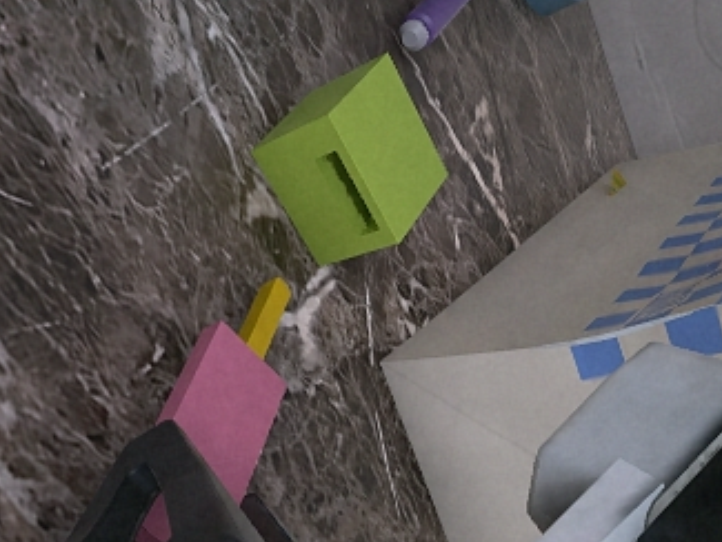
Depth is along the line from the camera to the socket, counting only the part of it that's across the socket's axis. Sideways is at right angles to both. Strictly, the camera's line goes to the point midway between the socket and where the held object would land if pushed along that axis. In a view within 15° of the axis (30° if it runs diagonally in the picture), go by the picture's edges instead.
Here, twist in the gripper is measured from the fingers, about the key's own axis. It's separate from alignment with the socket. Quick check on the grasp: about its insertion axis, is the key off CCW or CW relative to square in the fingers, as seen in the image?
CCW
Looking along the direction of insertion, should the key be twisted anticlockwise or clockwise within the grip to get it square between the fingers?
clockwise
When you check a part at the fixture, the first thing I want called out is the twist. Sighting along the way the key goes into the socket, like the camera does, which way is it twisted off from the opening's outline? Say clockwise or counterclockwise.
counterclockwise
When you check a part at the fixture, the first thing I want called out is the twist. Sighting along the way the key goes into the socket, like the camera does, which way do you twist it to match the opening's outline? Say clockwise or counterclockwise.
clockwise
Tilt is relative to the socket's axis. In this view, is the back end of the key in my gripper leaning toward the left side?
No
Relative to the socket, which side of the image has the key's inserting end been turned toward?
Left
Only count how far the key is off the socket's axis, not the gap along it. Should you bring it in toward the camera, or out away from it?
In toward the camera
